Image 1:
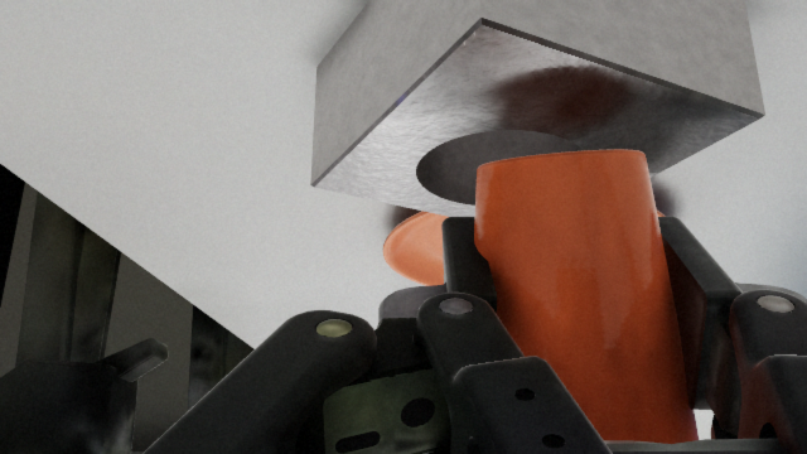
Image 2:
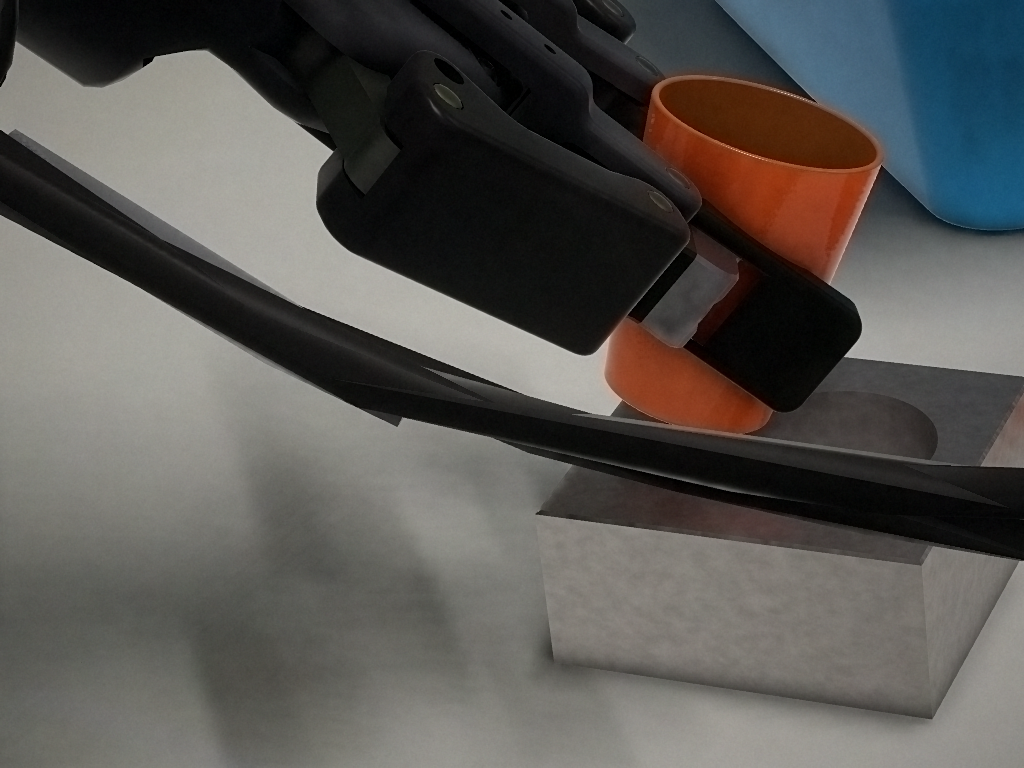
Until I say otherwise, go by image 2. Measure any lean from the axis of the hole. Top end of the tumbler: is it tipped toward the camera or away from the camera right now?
away
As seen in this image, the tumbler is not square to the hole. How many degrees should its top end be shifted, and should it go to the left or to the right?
21 degrees, to the left
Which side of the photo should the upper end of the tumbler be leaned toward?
The left.
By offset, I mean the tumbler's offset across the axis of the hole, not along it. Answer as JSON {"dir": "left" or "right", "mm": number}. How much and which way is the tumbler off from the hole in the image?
{"dir": "left", "mm": 24.8}
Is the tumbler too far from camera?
Yes
